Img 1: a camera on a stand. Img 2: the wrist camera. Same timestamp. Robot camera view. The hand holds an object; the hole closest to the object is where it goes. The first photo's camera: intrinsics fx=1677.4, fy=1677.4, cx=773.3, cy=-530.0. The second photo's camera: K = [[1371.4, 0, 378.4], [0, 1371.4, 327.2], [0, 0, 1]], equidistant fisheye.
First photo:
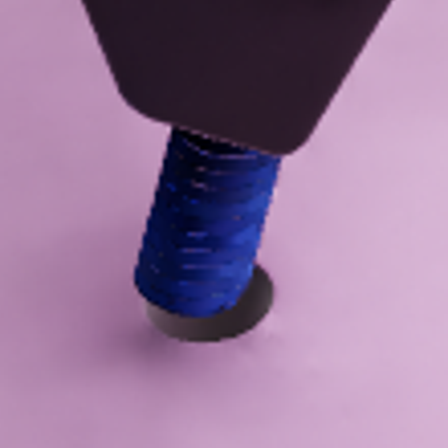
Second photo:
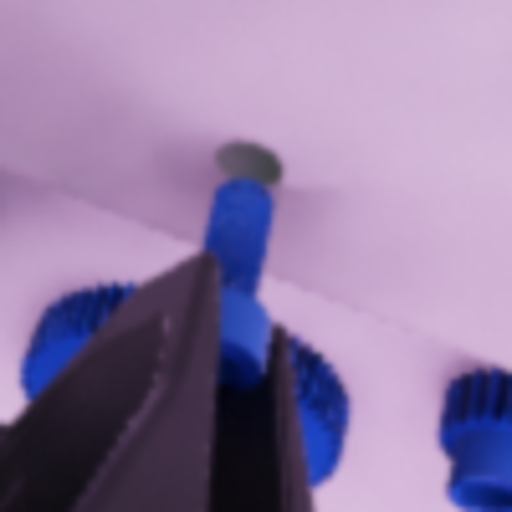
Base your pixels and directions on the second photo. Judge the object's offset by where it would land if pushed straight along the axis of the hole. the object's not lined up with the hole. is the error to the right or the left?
to the right
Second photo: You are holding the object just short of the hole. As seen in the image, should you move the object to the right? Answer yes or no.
No
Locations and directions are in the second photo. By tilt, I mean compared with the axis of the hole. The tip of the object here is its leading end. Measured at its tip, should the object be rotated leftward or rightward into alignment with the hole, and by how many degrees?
Rightward, 5°
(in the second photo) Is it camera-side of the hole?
No.
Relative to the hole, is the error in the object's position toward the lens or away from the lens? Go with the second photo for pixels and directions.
Away from the lens
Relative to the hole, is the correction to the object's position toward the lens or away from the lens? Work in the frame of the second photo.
Toward the lens
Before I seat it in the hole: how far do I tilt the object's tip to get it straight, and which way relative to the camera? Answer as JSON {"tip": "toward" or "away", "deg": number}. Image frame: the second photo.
{"tip": "toward", "deg": 6}
